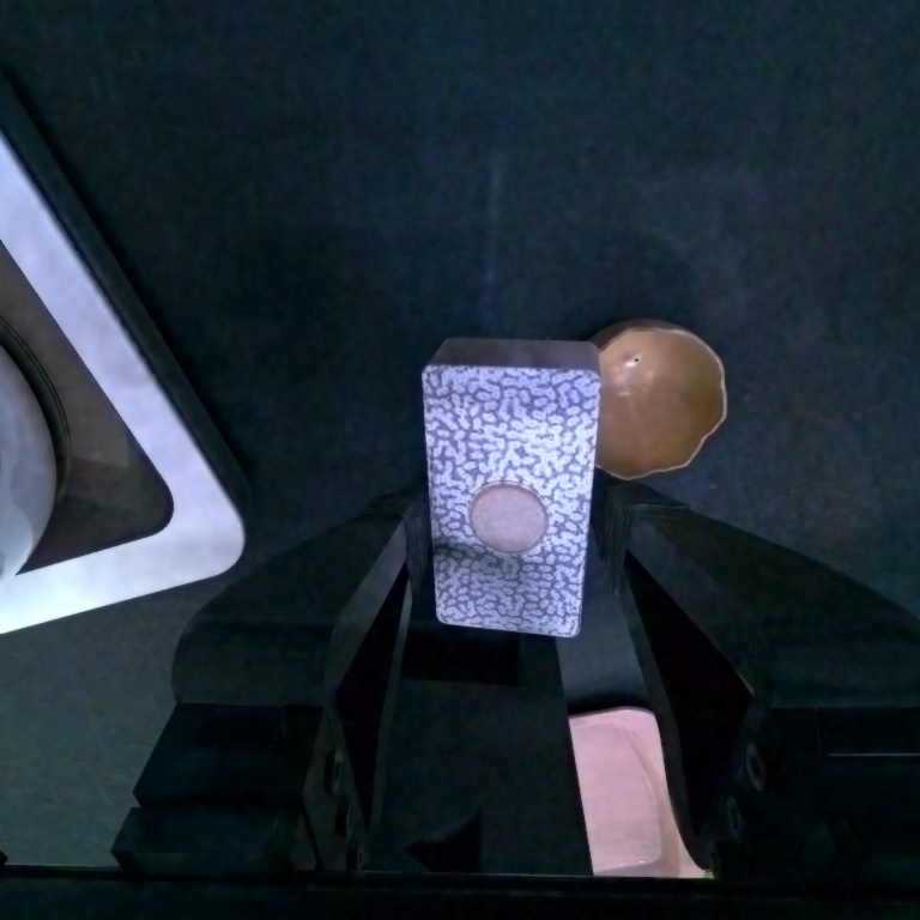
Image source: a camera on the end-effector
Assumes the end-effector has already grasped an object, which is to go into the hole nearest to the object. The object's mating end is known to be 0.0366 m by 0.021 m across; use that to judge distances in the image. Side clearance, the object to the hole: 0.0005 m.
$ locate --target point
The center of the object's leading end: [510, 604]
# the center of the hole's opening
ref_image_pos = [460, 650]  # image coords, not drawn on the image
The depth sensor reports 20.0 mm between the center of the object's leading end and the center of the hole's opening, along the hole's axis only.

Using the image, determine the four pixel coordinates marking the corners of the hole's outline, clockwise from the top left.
[399, 618], [522, 626], [528, 686], [390, 677]
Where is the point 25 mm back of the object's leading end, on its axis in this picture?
[512, 527]
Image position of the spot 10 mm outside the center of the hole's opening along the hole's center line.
[463, 625]
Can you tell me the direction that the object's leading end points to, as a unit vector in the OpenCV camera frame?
[0.02, 0.88, 0.47]
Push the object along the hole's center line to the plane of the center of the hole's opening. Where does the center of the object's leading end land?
[502, 656]
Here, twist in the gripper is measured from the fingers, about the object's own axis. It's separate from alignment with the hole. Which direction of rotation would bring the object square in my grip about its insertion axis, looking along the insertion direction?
Counterclockwise
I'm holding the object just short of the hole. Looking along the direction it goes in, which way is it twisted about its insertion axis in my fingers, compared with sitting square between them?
Clockwise
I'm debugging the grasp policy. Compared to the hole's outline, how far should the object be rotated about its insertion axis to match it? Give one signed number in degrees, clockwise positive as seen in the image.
-9°
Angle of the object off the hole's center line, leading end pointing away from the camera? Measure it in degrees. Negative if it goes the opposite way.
-1
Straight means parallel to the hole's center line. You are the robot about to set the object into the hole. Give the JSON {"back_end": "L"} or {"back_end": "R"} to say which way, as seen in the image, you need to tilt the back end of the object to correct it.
{"back_end": "R"}
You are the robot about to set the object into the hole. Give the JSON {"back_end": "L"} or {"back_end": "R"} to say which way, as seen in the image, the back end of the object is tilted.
{"back_end": "L"}
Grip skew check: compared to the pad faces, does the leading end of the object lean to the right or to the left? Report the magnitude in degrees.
0°
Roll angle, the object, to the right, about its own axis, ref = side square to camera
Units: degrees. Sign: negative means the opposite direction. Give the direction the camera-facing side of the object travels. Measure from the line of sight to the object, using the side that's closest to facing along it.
-5
